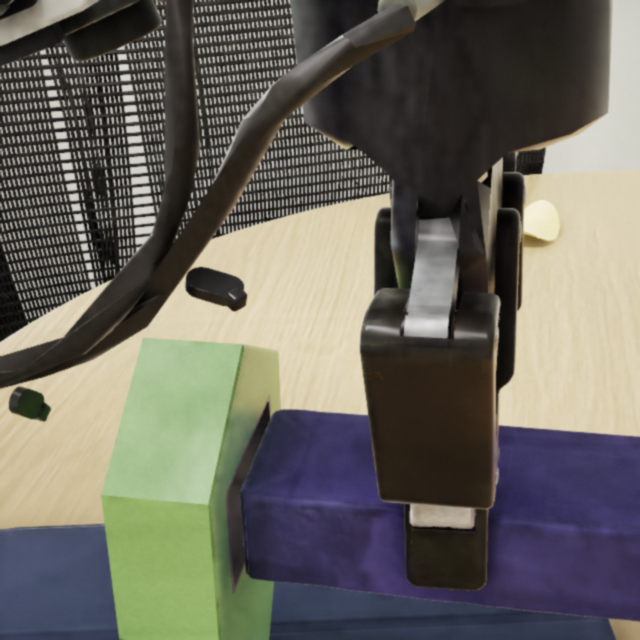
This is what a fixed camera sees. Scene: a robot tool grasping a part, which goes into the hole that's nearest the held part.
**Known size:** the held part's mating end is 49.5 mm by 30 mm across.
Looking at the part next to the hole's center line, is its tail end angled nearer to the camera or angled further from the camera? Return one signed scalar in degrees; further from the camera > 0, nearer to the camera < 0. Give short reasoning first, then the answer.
If it were straight, the part would be seen about 78° from end-on
It's seen about 77° from end-on
Its tail end leans 78 - 77 = 1° nearer to the camera, so its leading end points further from the camera
=> -1

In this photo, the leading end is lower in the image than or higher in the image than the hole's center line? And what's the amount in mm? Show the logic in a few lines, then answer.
Leading end at (257, 489), hole at (252, 489)
Gap along the axis ≈ 2.1 mm
Pushed straight in, it lands at (250, 488)
Its miss has a component of 0.4 px toward the top of the picture
Scale that way ≈ 3.36 px/mm
Offset = 0.4 / 3.36 = 0.1 mm
=> 0.1 mm higher

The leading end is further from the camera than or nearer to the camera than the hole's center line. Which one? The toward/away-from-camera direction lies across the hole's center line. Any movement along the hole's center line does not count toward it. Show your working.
Leading end at (257, 489), hole at (252, 489)
Gap along the axis ≈ 2.1 mm
Pushed straight in, it lands at (250, 488)
Its miss has a component of 1.9 px nearer to the camera
Scale that way ≈ 0.71 px/mm
Offset = 1.9 / 0.71 = 2.7 mm
=> nearer
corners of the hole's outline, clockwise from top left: (269, 397), (273, 485), (234, 589), (227, 494)
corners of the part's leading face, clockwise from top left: (272, 408), (275, 485), (241, 575), (235, 492)
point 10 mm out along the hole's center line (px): (284, 491)
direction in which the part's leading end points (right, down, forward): [-0.98, -0.07, 0.18]
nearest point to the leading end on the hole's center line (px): (259, 489)
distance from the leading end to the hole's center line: 2.7 mm
